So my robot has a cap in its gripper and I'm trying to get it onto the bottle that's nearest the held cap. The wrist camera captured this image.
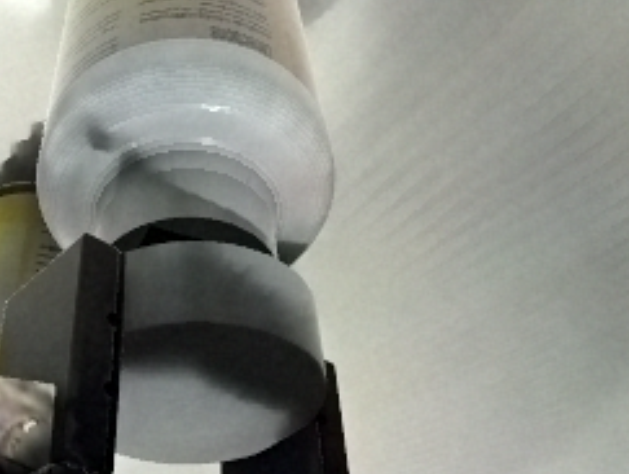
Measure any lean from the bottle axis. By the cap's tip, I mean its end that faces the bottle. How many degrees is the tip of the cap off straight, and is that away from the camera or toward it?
4°, toward the camera
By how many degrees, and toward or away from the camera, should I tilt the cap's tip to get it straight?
4 degrees, away from the camera.
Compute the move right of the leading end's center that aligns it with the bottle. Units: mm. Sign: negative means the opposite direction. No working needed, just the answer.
-0.3
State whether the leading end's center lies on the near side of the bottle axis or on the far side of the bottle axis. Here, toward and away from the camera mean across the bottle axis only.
Near side
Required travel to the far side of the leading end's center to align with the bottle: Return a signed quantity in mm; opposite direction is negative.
3.4
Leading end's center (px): (189, 325)
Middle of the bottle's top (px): (187, 284)
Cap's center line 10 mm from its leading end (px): (191, 378)
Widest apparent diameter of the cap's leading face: 254 px
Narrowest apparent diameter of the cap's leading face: 151 px
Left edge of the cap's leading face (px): (63, 326)
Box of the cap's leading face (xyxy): [62, 241, 316, 392]
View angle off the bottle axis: 47°
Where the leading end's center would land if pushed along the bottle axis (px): (189, 269)
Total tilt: 4°
